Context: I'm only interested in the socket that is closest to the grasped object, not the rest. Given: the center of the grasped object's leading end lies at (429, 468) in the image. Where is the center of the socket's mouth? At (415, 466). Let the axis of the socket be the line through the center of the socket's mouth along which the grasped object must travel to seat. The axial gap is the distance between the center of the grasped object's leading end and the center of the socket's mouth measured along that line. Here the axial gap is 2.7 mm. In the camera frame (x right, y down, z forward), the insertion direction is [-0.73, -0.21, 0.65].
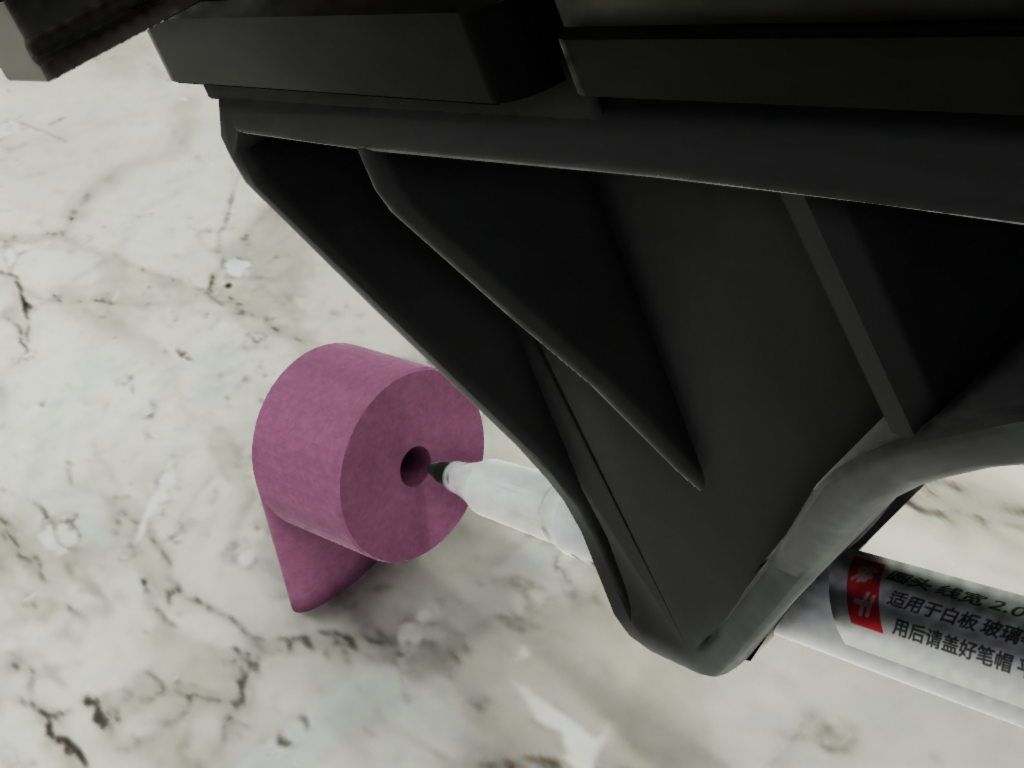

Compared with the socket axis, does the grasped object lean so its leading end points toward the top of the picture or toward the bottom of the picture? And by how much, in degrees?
down, 1 deg

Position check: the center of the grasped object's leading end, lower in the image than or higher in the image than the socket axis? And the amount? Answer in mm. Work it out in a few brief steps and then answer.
Leading end at (429, 468), socket at (415, 466)
Gap along the axis ≈ 2.7 mm
Pushed straight in, it lands at (417, 463)
Its miss has a component of 3.3 px toward the top of the picture
Scale that way ≈ 6.76 px/mm
Offset = 3.3 / 6.76 = 0.5 mm
Answer: higher, 0.5 mm

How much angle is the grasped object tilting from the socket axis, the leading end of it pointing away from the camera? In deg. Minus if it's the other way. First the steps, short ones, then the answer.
If it were straight, the grasped object would be seen about 47° from end-on
It's seen about 33° from end-on
Its tail end leans 47 - 33 = 14° nearer to the camera, so its leading end points further from the camera
Answer: 14

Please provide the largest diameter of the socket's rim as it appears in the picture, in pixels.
42 px

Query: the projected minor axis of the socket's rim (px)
29 px

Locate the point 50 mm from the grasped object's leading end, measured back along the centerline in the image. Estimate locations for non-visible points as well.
(649, 539)

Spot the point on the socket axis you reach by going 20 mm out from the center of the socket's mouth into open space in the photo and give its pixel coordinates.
(514, 501)

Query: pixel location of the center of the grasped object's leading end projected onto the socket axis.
(428, 471)

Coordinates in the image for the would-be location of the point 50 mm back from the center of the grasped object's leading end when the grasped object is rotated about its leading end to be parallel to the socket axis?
(710, 567)
